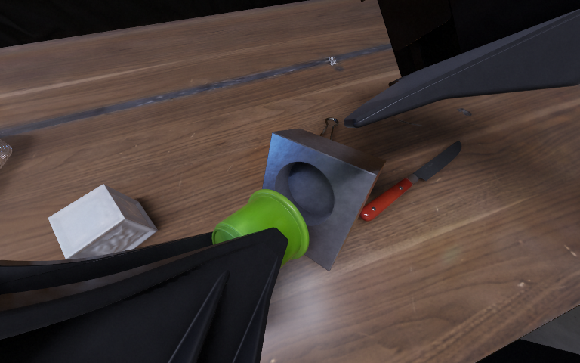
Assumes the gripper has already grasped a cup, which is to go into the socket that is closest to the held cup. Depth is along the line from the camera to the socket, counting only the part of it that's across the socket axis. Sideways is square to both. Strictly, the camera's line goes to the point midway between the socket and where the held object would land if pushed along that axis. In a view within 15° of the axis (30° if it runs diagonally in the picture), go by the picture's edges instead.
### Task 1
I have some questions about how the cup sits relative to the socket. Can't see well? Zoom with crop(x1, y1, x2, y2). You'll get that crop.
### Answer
crop(230, 150, 400, 320)
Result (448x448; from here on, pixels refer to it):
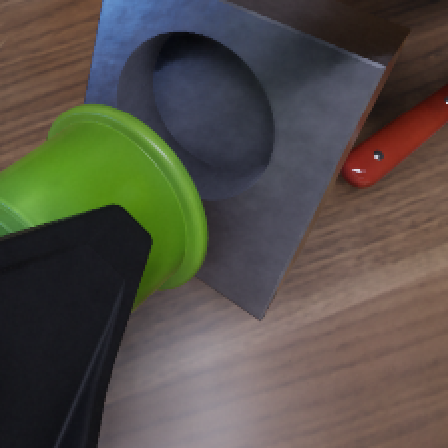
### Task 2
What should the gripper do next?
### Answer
Tilt the cup's back end 7° to the near side, pivoting on its leading end. Shift the cup 6.0 mm toward the top of the picture and 6.2 mm to the near side. Then guide it straight in.
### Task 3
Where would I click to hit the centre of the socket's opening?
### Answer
(188, 119)
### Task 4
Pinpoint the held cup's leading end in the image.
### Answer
(122, 195)
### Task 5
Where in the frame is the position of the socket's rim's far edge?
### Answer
(137, 158)
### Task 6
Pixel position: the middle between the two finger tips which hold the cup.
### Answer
(65, 218)
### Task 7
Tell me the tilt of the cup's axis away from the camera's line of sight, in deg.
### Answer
55°
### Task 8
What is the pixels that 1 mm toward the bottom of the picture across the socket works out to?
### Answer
3.4
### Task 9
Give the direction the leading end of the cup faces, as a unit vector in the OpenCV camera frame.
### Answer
[0.60, -0.36, 0.72]
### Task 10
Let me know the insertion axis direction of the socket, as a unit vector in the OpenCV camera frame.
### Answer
[0.54, -0.29, 0.79]
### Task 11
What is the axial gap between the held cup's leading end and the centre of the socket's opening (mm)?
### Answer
32.7 mm
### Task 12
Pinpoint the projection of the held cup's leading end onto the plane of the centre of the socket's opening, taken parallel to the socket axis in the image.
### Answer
(187, 145)
